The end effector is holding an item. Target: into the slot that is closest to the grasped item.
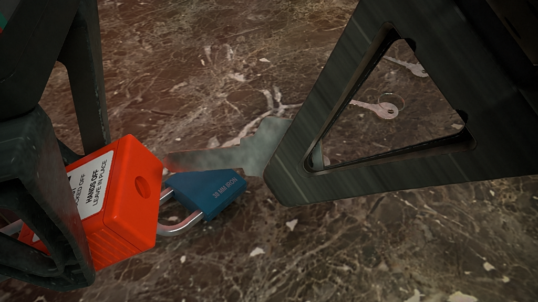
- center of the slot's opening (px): (142, 187)
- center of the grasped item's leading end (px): (164, 162)
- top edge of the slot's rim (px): (137, 176)
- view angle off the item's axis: 59°
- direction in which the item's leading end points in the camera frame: [-0.94, 0.08, 0.34]
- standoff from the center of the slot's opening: 9.8 mm
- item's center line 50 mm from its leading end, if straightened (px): (293, 100)
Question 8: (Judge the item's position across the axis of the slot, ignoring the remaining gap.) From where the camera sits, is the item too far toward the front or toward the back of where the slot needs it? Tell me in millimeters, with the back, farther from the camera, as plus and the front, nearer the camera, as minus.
+3.6 mm
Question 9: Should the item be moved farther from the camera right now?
No
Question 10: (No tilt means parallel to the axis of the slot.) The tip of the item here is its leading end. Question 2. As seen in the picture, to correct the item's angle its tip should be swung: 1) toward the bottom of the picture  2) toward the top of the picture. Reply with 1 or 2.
1
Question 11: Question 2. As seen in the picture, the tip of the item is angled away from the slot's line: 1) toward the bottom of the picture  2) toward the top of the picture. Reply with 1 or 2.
2
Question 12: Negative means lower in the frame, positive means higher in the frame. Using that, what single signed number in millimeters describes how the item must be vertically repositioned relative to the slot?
-4.3 mm
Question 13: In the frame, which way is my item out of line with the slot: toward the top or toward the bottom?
top
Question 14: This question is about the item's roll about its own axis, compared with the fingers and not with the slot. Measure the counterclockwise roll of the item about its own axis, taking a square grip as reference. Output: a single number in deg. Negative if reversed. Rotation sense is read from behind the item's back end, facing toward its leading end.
+1
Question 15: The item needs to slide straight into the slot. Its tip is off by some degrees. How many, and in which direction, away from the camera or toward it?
4 degrees, away from the camera.
